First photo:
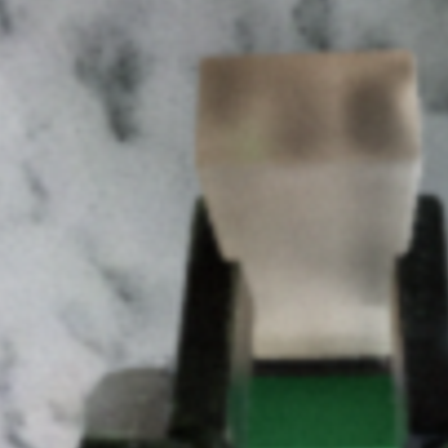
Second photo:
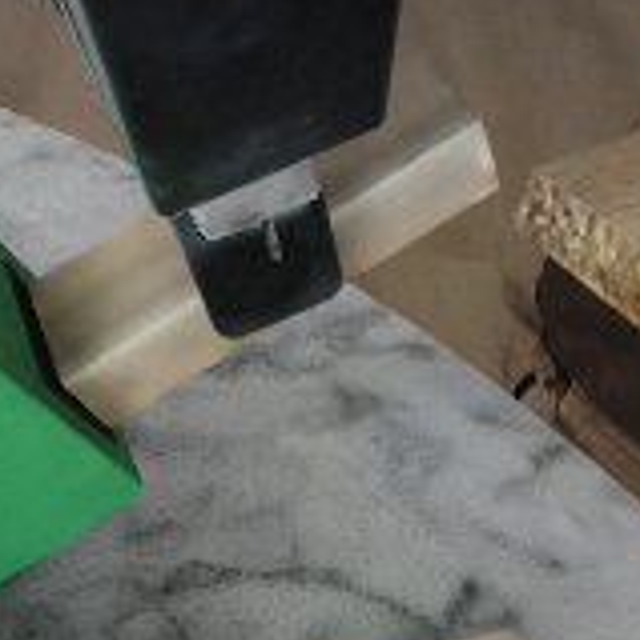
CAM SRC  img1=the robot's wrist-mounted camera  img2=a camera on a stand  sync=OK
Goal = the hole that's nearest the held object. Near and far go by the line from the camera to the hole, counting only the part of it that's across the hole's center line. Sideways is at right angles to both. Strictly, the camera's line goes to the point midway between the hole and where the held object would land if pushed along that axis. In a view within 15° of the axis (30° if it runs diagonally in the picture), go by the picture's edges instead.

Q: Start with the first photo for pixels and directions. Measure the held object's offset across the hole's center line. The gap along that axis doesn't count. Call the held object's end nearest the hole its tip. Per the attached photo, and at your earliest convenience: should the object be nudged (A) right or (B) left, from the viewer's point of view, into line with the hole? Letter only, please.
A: B
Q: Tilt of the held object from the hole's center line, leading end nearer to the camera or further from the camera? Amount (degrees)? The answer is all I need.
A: nearer, 3°
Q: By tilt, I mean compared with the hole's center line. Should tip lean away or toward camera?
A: away
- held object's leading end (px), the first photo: [322, 319]
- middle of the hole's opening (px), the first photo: [309, 321]
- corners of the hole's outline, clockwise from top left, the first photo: [234, 276], [384, 274], [387, 365], [233, 368]
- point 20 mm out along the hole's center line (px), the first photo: [305, 288]
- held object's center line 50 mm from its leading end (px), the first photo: [313, 202]
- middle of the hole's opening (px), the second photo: [59, 352]
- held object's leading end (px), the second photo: [67, 357]
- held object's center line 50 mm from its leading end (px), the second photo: [319, 197]
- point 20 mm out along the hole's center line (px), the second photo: [154, 286]
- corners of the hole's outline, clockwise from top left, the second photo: [10, 271], [71, 329], [109, 432], [46, 379]
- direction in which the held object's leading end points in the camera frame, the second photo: [-0.86, 0.50, 0.14]
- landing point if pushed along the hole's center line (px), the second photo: [62, 360]
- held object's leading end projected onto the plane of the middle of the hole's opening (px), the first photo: [322, 321]
